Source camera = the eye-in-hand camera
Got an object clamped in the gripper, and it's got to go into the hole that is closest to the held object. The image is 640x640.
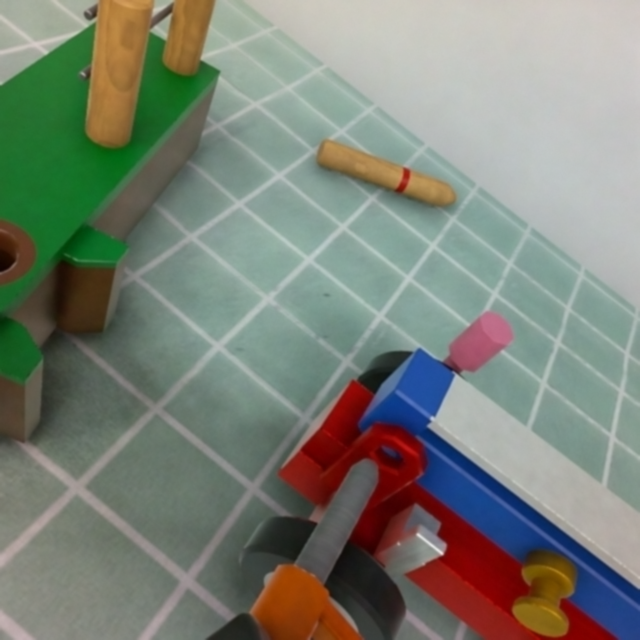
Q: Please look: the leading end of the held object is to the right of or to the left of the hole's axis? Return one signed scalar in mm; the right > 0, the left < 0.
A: -3.8
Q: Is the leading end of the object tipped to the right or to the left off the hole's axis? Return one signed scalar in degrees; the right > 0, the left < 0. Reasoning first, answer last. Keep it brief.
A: Leading end at [370, 464]
30 mm back along its center line: [318, 556]
If it were straight, that would be at [319, 557]
The difference has a component of 0.9 px to the left
At about 4.32 px/mm, that's 0.9 / 4.32 = 0.2 mm
Its tail end leans asin(0.2 / 30) = 0° that way
Answer: 0
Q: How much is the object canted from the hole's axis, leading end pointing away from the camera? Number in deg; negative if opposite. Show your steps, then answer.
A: Leading end at [370, 464]
30 mm back along its center line: [318, 556]
If it were straight, that would be at [319, 557]
The difference has a component of 1.1 px nearer to the camera
At about 1.82 px/mm, that's 1.1 / 1.82 = 0.6 mm
Its tail end leans asin(0.6 / 30) = 1° that way, so its leading end points further from the camera
Answer: 1
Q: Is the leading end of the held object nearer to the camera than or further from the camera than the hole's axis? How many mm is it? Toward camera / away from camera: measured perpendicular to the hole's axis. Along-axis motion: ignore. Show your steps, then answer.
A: Leading end at [370, 464], hole at [388, 460]
Gap along the axis ≈ 6.2 mm
Pushed straight in, it lands at [379, 447]
Its miss has a component of 6.4 px nearer to the camera
Scale that way ≈ 2.07 px/mm
Offset = 6.4 / 2.07 = 3.1 mm
Answer: 3.1 mm nearer
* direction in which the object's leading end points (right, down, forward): [0.47, -0.55, 0.69]
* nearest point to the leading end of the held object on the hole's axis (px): [379, 476]
